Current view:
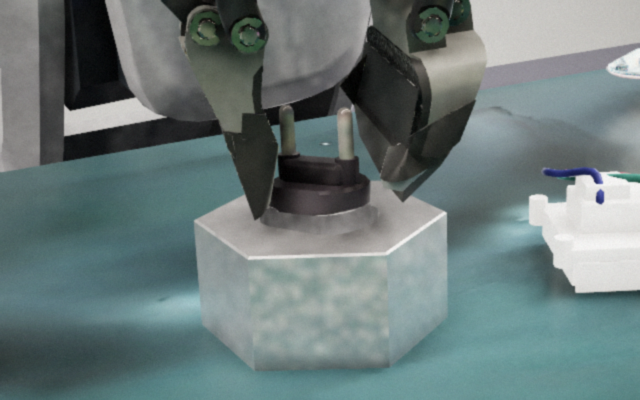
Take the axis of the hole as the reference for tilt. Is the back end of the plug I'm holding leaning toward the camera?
No.
